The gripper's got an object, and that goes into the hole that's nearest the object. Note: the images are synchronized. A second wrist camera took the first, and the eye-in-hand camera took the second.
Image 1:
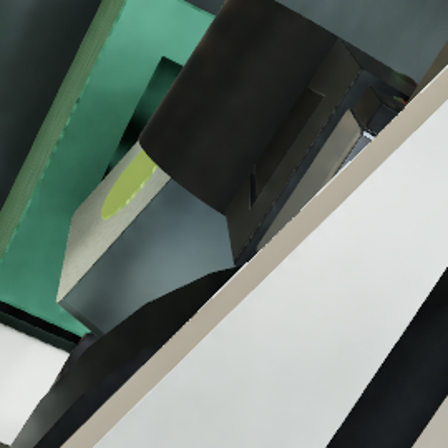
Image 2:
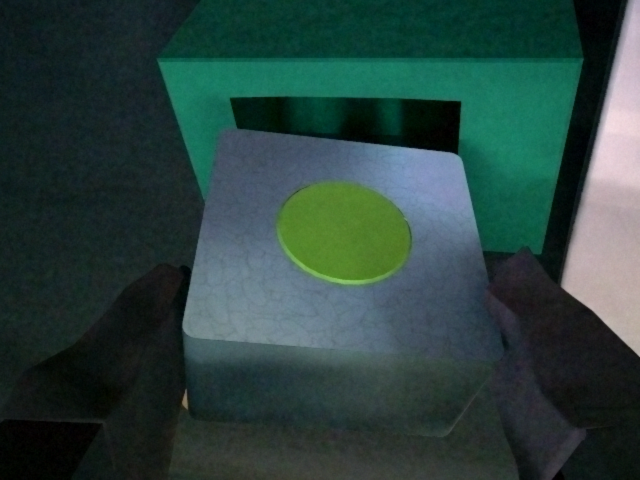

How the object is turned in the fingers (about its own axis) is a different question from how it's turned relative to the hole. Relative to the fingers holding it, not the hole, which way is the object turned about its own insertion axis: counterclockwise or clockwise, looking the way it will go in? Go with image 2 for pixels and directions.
Clockwise
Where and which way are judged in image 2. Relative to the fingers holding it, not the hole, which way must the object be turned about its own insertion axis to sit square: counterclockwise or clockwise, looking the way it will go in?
Counterclockwise
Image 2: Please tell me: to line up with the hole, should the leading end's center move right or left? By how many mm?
Right, 0.5 mm
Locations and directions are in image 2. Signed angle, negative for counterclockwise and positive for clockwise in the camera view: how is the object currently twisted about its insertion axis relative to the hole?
14°
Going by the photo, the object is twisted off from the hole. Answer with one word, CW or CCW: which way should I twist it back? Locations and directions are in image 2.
CCW
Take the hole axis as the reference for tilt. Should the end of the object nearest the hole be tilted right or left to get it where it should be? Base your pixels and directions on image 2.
right
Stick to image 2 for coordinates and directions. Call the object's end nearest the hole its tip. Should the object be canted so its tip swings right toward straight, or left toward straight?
Right
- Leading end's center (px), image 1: (180, 177)
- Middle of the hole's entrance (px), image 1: (171, 170)
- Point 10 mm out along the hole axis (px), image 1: (179, 180)
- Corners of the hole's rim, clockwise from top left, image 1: (160, 54), (265, 105), (181, 286), (74, 237)
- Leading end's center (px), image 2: (332, 189)
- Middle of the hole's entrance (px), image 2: (345, 154)
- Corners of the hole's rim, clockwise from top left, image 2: (228, 95), (461, 99), (454, 208), (254, 197)
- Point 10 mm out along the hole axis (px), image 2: (335, 191)
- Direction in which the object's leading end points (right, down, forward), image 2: [0.01, -0.75, 0.66]
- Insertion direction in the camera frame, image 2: [0.20, -0.71, 0.67]
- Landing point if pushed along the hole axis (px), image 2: (342, 154)
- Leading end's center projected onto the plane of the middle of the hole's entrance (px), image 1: (172, 167)
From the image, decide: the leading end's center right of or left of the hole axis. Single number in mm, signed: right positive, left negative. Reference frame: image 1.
0.3
